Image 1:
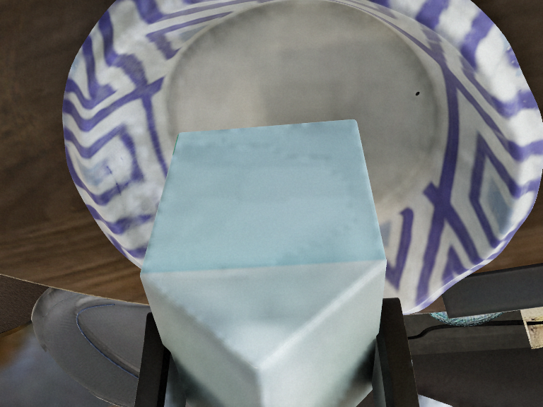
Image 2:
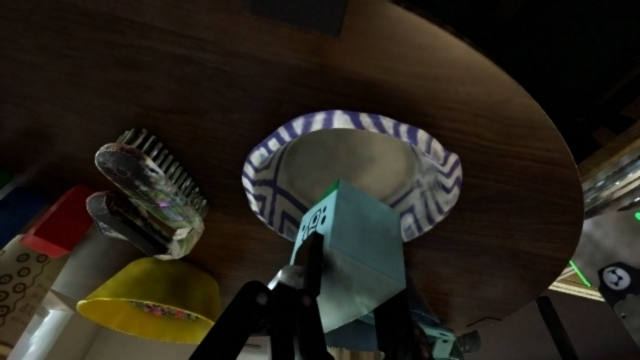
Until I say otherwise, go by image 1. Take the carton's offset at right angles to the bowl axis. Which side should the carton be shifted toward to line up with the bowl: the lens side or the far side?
the far side
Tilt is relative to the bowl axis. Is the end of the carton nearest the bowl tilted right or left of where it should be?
left
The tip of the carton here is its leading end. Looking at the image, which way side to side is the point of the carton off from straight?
Left
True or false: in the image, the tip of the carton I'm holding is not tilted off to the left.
False
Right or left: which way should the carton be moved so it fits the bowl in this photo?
right
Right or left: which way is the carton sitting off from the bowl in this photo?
left
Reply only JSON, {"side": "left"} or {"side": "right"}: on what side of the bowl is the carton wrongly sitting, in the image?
{"side": "left"}
